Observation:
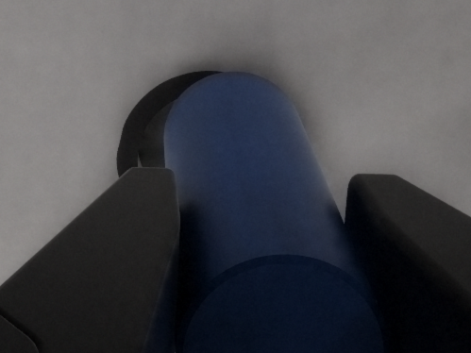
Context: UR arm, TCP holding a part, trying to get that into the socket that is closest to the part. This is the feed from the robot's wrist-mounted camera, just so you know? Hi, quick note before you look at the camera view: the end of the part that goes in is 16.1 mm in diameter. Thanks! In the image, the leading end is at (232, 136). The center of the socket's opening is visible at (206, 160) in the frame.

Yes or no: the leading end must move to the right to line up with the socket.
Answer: No
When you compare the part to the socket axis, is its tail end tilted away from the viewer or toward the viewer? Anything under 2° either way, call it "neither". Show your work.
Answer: If it were straight, the part would be seen about 15° from end-on
It's seen about 19° from end-on
Its tail end leans 19 - 15 = 4° away from the viewer, so its leading end points toward the viewer
Final answer: Away
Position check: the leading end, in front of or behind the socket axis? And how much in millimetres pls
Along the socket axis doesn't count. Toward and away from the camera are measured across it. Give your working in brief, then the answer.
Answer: Leading end at (232, 136), socket at (206, 160)
Gap along the axis ≈ 3.9 mm
Pushed straight in, it lands at (229, 128)
Its miss has a component of 25.5 px toward the viewer
Scale that way ≈ 8.12 px/mm
Offset = 25.5 / 8.12 = 3.1 mm
Final answer: 3.1 mm in front
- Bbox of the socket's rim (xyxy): [137, 92, 276, 227]
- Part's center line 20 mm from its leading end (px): (249, 201)
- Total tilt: 5°
